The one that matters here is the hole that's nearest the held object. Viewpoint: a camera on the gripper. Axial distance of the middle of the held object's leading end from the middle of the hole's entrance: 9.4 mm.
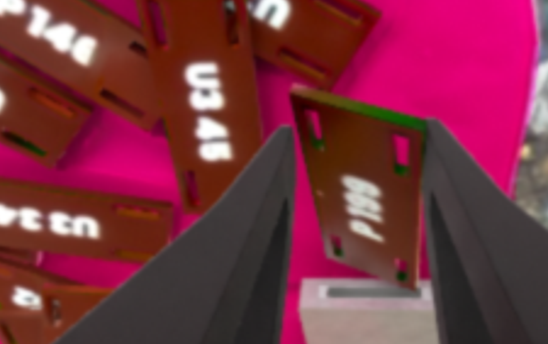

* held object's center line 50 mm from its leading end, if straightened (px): [364, 162]
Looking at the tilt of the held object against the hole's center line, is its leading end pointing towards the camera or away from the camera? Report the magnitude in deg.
away, 7 deg
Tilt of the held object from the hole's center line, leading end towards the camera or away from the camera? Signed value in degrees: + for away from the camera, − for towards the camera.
+7
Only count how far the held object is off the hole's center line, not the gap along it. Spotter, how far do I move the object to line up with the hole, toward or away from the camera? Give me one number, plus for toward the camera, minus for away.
+2 mm
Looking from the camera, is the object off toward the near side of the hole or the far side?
Far side
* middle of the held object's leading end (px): [371, 269]
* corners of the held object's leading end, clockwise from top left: [330, 249], [418, 283], [415, 291], [326, 257]
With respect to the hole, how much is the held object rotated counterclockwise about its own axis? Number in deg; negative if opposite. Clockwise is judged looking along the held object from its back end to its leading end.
-20
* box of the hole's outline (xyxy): [326, 286, 421, 298]
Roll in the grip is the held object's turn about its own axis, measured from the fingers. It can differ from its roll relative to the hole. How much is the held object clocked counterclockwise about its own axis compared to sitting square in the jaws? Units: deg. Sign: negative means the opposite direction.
-21
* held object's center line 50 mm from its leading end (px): [362, 184]
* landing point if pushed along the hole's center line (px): [372, 285]
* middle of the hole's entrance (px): [374, 292]
